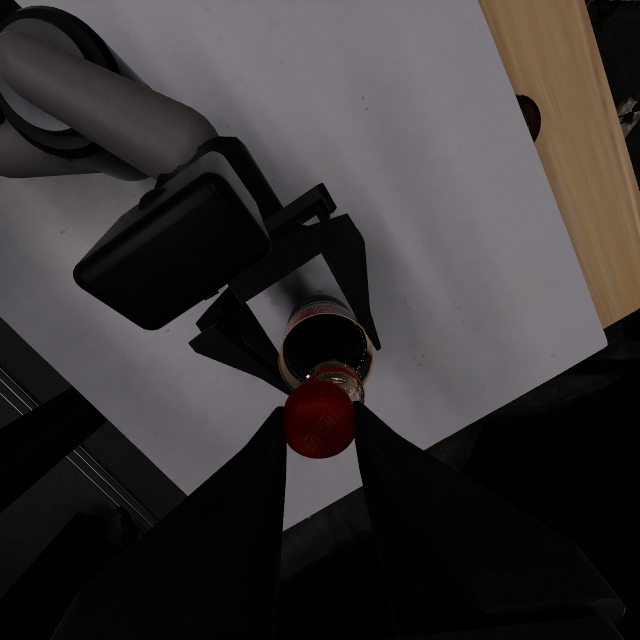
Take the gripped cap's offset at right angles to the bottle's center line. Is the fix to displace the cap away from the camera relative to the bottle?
Yes

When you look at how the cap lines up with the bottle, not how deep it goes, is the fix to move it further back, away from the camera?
Yes

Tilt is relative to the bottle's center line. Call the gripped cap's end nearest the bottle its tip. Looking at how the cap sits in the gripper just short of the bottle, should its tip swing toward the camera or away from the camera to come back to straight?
Its tip should swing 2° away from the camera.

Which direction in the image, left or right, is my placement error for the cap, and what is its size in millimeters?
Left, 7.4 mm

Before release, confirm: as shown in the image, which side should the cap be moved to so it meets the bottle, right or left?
Right
